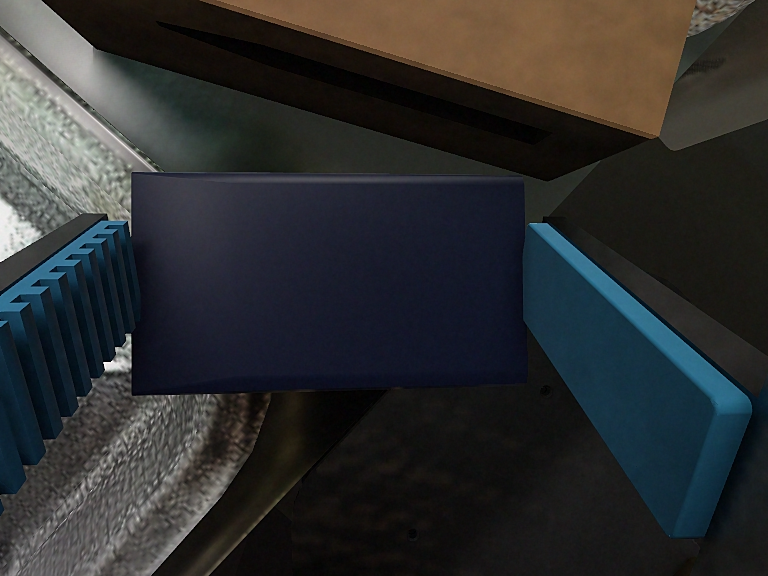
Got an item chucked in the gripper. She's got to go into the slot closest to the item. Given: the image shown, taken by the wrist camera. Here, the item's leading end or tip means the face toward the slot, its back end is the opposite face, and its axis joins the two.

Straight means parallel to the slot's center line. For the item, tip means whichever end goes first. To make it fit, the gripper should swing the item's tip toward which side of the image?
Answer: Right
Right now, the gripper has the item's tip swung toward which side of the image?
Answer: Left
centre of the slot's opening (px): [356, 83]
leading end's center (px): [331, 173]
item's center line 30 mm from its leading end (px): [333, 354]
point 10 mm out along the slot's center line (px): [341, 140]
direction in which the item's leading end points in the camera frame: [-0.01, -1.00, 0.02]
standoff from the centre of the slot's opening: 16 mm
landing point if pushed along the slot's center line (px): [356, 81]
